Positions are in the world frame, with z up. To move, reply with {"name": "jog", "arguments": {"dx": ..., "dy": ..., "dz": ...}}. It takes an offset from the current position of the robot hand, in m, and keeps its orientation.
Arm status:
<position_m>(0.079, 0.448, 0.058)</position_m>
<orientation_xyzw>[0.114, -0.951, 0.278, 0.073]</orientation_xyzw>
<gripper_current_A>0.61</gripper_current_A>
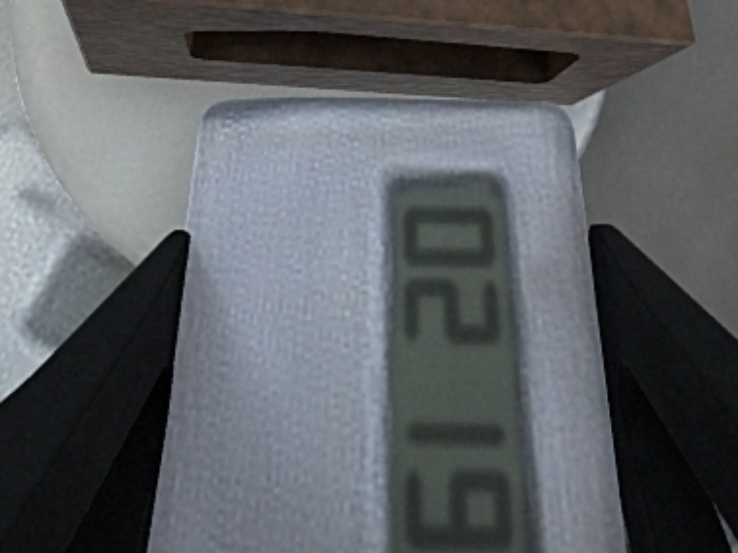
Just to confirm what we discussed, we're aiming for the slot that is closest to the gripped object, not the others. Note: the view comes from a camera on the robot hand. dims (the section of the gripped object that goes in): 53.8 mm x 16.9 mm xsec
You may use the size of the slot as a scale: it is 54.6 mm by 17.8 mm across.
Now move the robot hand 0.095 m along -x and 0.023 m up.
{"name": "jog", "arguments": {"dx": -0.095, "dy": 0.000, "dz": 0.023}}
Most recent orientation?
[0.114, -0.951, 0.278, 0.073]
